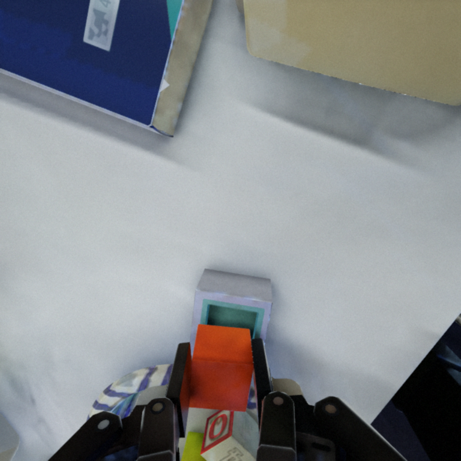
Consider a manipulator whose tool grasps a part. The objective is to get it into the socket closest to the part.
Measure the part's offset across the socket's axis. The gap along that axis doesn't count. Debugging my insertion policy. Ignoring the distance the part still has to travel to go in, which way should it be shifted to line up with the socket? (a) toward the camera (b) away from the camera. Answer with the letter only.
a
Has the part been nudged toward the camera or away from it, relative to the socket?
Away from it
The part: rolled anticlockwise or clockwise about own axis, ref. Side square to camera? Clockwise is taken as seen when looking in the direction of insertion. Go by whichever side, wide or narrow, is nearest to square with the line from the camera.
Clockwise
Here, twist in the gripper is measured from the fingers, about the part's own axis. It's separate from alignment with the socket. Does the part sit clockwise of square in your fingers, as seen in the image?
Yes
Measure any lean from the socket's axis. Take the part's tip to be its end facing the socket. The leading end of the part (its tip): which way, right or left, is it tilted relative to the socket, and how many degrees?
Left, 6.1°
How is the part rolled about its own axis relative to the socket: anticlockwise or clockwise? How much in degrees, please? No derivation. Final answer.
Anticlockwise, 0.6°
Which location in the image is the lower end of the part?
[221, 347]
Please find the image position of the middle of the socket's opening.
[229, 330]
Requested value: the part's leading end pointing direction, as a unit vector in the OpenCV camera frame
[-0.01, -0.28, 0.96]
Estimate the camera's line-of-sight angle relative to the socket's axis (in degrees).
34.1°
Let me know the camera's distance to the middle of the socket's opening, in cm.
18.8 cm
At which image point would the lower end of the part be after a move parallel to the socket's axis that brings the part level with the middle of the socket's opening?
[222, 339]
